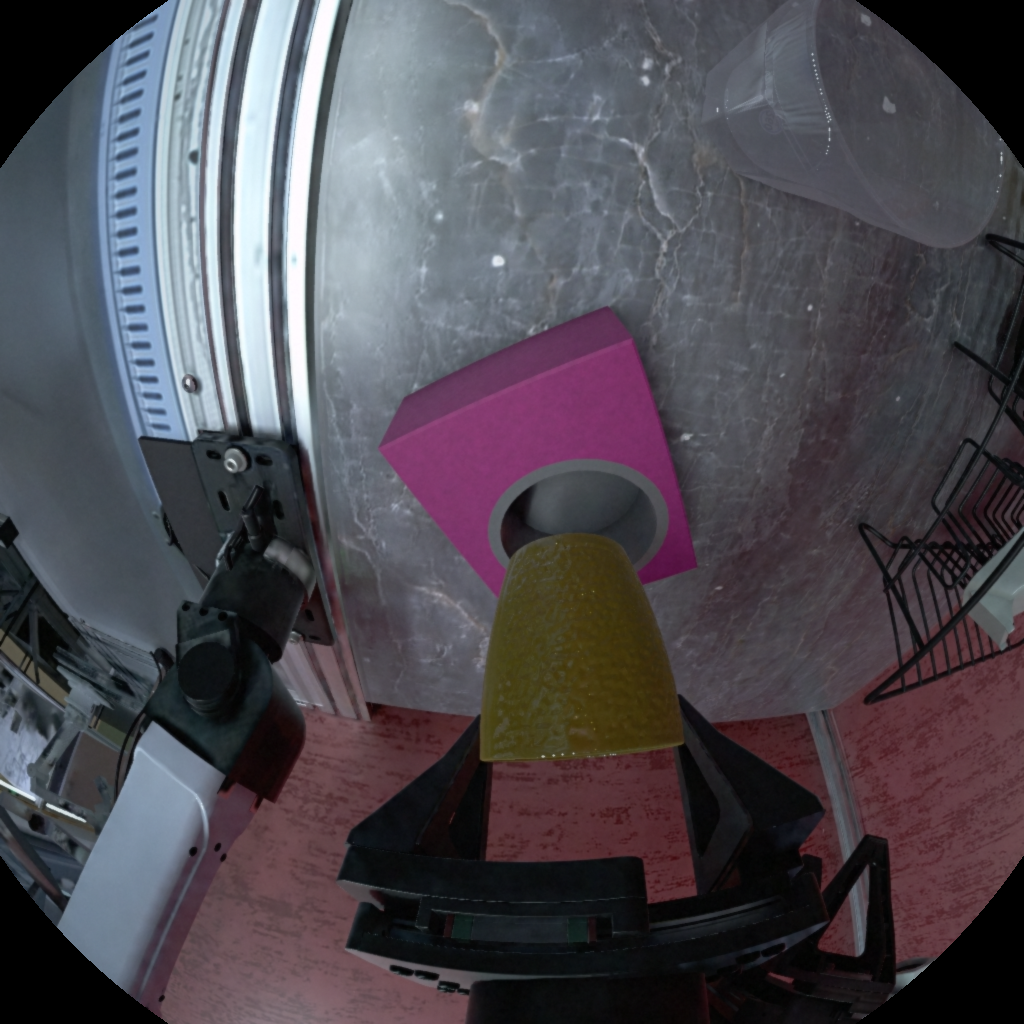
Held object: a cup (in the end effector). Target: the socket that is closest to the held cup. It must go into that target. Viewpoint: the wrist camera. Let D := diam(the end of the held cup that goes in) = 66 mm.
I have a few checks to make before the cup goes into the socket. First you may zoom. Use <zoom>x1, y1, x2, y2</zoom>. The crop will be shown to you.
<zoom>320, 340, 760, 780</zoom>
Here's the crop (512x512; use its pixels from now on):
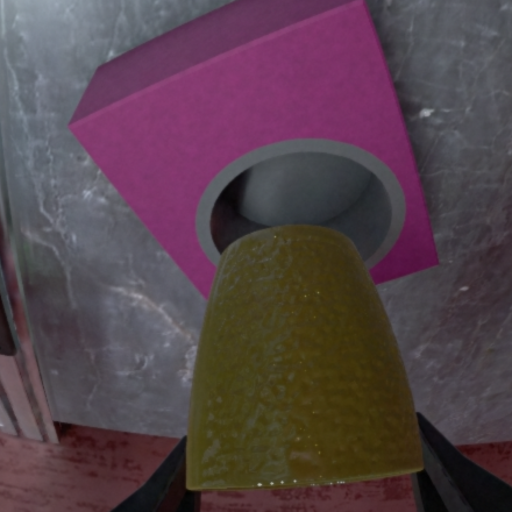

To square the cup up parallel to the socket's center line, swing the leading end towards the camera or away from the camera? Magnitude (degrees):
15° away
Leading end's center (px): [287, 258]
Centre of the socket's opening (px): [302, 227]
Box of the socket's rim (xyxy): [210, 152, 391, 284]
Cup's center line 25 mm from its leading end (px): [293, 323]
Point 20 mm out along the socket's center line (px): [307, 266]
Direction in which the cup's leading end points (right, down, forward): [-0.02, -0.82, 0.57]
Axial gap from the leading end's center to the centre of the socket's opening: 14.9 mm
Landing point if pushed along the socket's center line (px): [285, 230]
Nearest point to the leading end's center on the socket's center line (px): [305, 255]
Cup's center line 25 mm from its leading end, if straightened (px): [292, 314]
